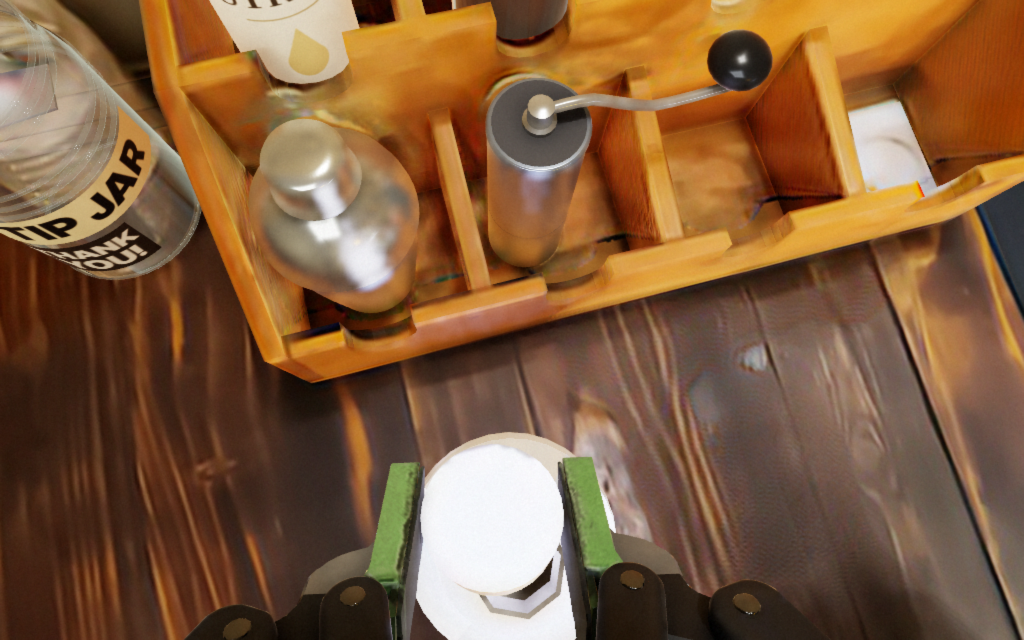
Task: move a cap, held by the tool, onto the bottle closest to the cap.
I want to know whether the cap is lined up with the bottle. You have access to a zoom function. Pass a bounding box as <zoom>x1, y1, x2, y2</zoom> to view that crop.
<zoom>330, 340, 630, 640</zoom>
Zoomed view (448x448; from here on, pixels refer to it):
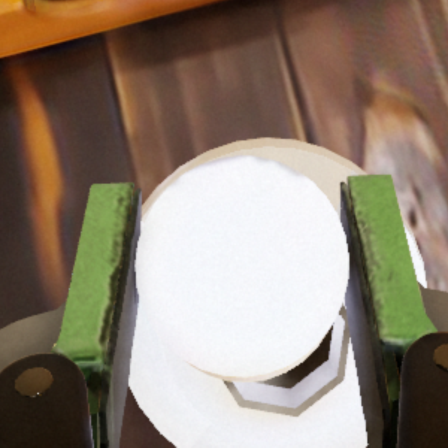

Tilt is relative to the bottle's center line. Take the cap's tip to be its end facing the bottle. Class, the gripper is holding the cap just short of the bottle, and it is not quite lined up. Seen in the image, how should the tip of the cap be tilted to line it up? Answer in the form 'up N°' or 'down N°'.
up 13°

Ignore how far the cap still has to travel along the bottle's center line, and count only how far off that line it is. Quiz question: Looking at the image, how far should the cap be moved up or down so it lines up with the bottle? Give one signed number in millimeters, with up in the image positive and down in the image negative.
-12 mm

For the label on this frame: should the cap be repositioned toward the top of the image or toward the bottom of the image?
Bottom

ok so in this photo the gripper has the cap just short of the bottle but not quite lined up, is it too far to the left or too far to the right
too far to the left

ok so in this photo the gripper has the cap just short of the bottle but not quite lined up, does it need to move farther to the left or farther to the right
farther to the right
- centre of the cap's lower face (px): (245, 277)
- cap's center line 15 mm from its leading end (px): (242, 263)
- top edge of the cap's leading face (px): (246, 182)
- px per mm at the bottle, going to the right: 5.4
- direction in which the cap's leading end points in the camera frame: [0.00, 0.45, 0.90]
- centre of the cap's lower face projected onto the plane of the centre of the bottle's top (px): (244, 270)
